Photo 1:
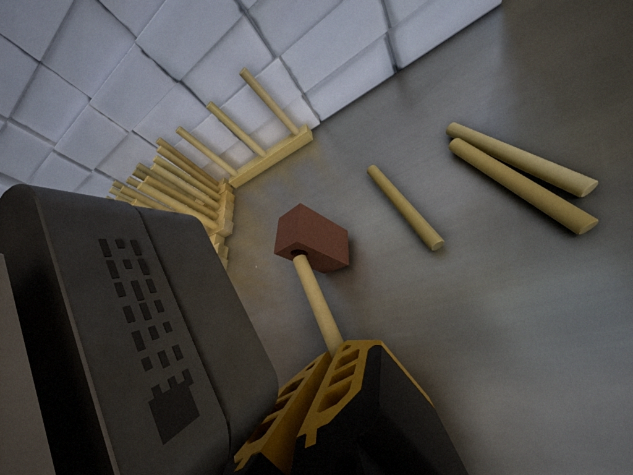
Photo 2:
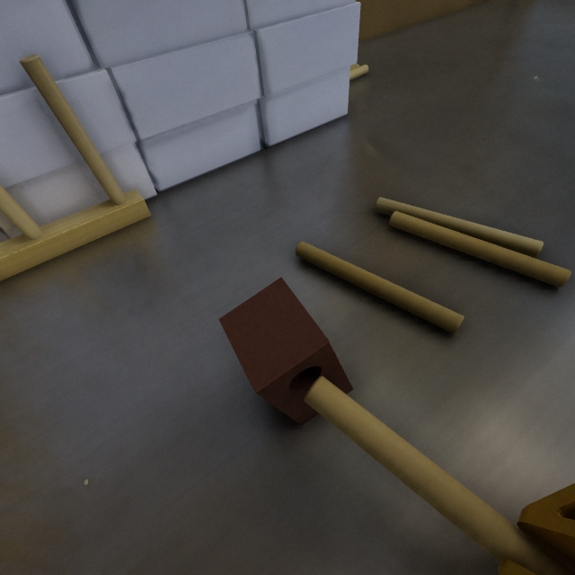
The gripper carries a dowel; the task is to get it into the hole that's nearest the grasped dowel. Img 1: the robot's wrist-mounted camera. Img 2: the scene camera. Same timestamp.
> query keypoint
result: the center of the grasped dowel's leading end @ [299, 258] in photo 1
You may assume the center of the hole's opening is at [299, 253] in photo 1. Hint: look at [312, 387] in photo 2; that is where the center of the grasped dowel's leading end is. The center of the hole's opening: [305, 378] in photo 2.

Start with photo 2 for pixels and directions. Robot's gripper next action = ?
Tilt the dowel's tail end 20° left and 16° toward the camera, pivoting on its leading end. Then guide it straight in.
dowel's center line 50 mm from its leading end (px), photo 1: [330, 333]
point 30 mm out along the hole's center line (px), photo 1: [295, 298]
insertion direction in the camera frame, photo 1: [0.04, -0.86, 0.51]
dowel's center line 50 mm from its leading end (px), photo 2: [471, 515]
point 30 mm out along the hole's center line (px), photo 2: [365, 475]
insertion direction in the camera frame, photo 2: [-0.47, -0.64, 0.61]
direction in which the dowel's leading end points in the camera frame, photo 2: [-0.78, -0.54, 0.32]
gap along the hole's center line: 3.6 mm
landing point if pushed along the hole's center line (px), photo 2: [306, 377]
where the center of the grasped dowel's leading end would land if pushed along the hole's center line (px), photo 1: [299, 253]
